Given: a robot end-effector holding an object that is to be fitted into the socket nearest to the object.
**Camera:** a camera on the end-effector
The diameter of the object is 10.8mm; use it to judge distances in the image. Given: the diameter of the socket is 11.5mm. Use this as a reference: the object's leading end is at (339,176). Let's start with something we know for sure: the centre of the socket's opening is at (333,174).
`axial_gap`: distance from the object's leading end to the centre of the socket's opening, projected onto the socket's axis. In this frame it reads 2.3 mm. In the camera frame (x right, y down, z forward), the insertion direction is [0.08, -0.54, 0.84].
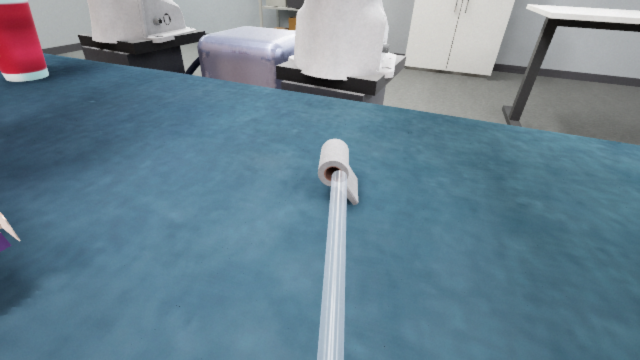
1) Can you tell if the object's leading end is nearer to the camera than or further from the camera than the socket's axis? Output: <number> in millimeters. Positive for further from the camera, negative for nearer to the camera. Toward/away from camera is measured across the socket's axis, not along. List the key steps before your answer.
Leading end at (339,176), socket at (333,174)
Gap along the axis ≈ 2.3 mm
Pushed straight in, it lands at (339,174)
Its miss has a component of 0.4 px further from the camera
Scale that way ≈ 1.18 px/mm
Offset = 0.4 / 1.18 = 0.3 mm
Answer: 0.3
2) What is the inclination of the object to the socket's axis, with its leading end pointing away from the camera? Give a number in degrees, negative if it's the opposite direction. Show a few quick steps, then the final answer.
If it were straight, the object would be seen about 32° from end-on
It's seen about 38° from end-on
Its tail end leans 38 - 32 = 6° further from the camera, so its leading end points nearer to the camera
Answer: -6
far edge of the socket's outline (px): (332,180)
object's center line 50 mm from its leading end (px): (336,228)
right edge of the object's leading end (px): (347,177)
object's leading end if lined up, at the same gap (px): (333,175)
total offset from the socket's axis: 4.6 mm
